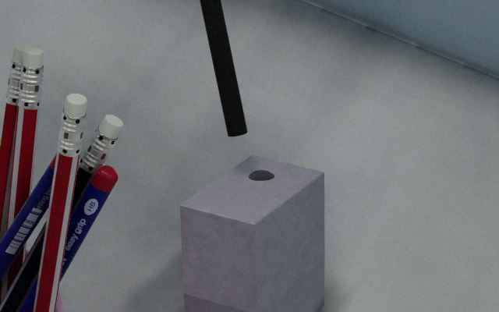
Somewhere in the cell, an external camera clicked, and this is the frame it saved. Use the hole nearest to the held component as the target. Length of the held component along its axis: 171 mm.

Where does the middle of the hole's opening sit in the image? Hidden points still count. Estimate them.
(261, 175)
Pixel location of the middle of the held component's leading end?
(237, 132)
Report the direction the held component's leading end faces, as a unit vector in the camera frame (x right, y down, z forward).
[0.19, 0.92, 0.34]
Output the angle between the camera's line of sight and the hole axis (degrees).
65°
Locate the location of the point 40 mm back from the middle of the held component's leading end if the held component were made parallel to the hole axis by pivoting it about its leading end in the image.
(235, 28)
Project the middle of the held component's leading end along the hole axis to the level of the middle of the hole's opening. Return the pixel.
(238, 176)
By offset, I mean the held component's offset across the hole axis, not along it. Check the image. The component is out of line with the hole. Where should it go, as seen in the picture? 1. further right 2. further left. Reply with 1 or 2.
1
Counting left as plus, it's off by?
8.2 mm
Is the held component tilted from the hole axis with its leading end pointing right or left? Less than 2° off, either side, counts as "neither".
right
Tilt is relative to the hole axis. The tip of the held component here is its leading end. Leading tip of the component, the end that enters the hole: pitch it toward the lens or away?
Away
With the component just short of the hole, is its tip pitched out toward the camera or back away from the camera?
Out toward the camera
